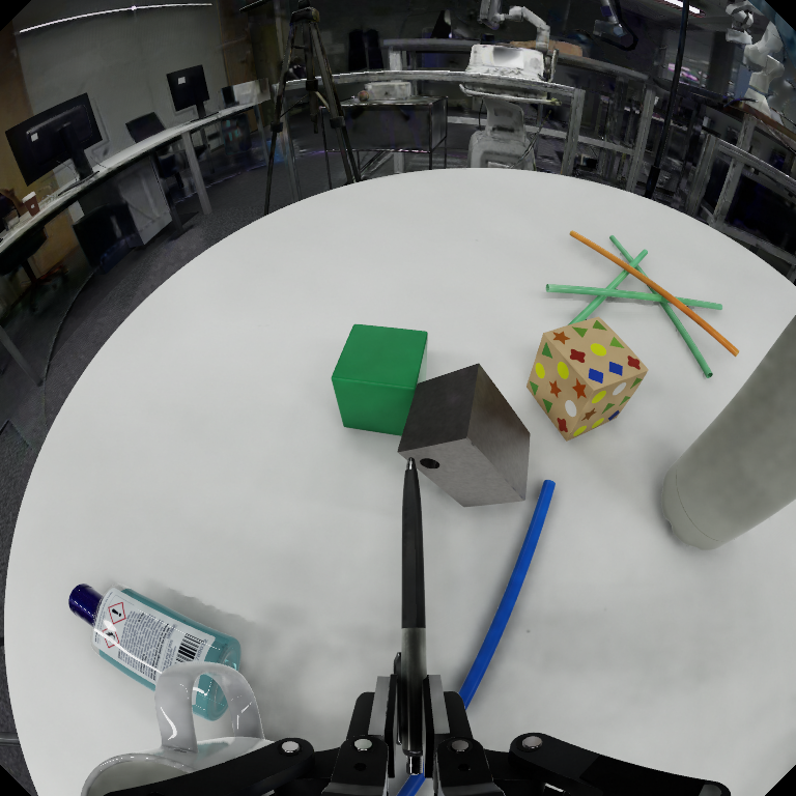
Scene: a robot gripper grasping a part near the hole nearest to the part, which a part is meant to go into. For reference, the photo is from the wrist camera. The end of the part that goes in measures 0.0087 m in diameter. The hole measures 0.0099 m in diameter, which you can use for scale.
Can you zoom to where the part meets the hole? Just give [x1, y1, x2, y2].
[360, 440, 480, 560]
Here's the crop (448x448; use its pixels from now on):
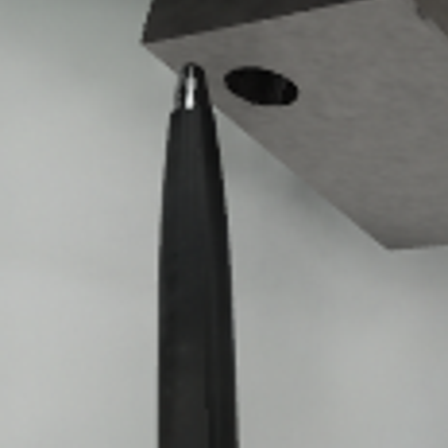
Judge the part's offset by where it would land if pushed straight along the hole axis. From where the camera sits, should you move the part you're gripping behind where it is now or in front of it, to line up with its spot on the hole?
Behind
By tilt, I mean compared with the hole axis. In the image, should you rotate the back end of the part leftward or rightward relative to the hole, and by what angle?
Leftward, 14°
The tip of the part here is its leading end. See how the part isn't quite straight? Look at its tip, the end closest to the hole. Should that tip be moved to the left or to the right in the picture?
Right
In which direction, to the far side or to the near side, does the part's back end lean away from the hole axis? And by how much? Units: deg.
5° to the near side
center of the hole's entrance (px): (261, 87)
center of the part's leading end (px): (190, 68)
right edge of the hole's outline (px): (298, 96)
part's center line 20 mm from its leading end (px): (193, 213)
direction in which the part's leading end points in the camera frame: [0.00, -0.75, 0.66]
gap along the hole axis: 3.4 mm
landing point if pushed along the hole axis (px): (197, 45)
